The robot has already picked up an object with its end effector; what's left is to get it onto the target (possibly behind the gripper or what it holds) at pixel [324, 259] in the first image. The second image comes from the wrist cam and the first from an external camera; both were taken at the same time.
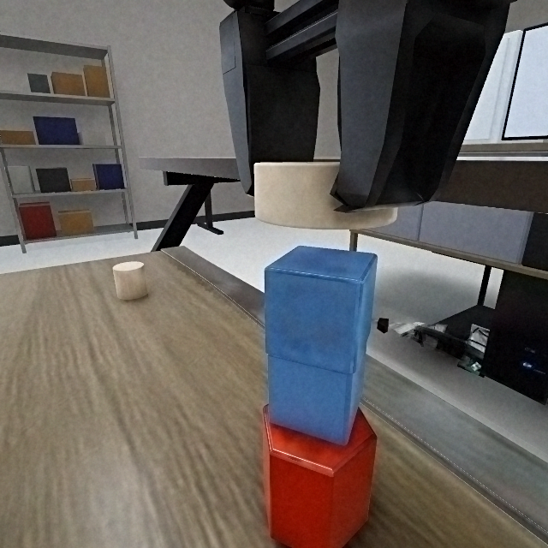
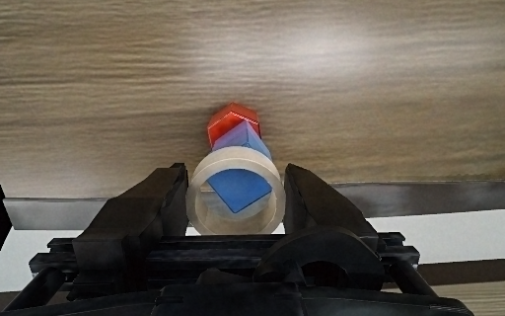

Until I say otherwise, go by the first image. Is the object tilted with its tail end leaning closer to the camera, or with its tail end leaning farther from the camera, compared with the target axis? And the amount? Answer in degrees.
farther, 1°
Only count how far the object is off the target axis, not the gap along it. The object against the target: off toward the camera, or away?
toward the camera
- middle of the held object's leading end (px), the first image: (323, 216)
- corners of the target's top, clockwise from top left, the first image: (262, 267), (297, 244), (379, 252), (363, 281)
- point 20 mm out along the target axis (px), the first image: (327, 195)
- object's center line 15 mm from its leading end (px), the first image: (326, 163)
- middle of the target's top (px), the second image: (240, 180)
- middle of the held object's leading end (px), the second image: (236, 188)
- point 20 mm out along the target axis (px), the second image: (240, 200)
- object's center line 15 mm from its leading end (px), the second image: (236, 205)
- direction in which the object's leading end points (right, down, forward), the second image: [-0.05, -0.35, 0.93]
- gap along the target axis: 14.1 mm
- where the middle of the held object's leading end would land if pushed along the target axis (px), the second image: (237, 175)
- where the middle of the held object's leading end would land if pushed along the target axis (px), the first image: (321, 262)
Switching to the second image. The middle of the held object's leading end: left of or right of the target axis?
left
